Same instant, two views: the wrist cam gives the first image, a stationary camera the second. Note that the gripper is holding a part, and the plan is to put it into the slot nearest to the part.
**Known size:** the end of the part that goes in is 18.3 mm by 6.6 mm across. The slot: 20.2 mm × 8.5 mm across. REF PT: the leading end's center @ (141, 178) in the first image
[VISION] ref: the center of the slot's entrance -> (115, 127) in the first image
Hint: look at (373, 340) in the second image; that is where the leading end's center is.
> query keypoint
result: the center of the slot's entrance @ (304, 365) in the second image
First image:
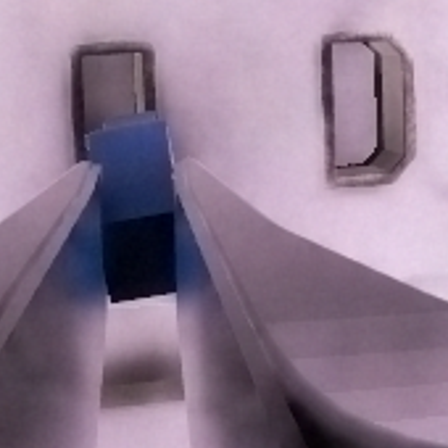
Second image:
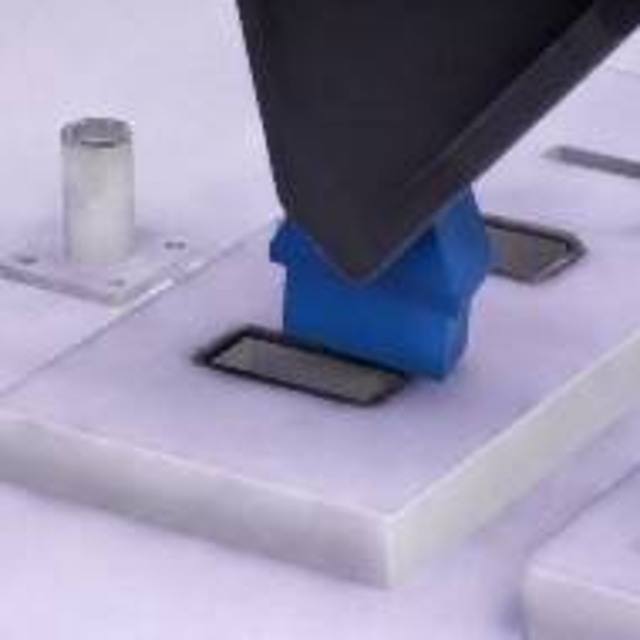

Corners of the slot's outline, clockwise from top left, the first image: (80, 55), (142, 51), (150, 197), (89, 202)
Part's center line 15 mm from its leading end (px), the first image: (142, 220)
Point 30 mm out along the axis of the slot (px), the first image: (151, 153)
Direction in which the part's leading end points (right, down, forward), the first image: [0.03, -0.21, 0.98]
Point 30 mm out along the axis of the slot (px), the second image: (300, 99)
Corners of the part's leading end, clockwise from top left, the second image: (306, 298), (466, 348), (442, 383), (280, 332)
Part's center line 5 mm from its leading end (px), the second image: (376, 302)
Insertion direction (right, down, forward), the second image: [0.02, 0.89, 0.45]
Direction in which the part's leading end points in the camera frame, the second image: [-0.06, 0.77, 0.64]
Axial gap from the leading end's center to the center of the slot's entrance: 3 mm
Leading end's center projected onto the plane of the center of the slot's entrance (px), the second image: (373, 370)
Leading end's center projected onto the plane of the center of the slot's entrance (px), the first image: (138, 175)
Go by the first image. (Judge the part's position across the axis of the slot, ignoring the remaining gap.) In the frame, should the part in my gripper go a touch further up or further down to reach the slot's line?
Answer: up
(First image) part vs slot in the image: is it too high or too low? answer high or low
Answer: low
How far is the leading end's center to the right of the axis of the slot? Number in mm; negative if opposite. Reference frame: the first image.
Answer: 3
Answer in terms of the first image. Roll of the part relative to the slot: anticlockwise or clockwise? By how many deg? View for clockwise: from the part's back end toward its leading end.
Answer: 9° anticlockwise
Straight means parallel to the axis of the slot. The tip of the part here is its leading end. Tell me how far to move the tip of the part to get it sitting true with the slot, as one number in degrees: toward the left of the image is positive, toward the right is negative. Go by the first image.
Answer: 8°
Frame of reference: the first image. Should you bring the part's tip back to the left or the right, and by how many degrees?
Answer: The left, 8°
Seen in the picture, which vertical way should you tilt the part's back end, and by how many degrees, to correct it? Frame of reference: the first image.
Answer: Up, 11°
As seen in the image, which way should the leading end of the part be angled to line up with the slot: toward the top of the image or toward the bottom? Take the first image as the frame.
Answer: bottom
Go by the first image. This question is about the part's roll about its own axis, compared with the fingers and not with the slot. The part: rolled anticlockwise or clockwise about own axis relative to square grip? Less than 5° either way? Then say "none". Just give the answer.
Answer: Anticlockwise
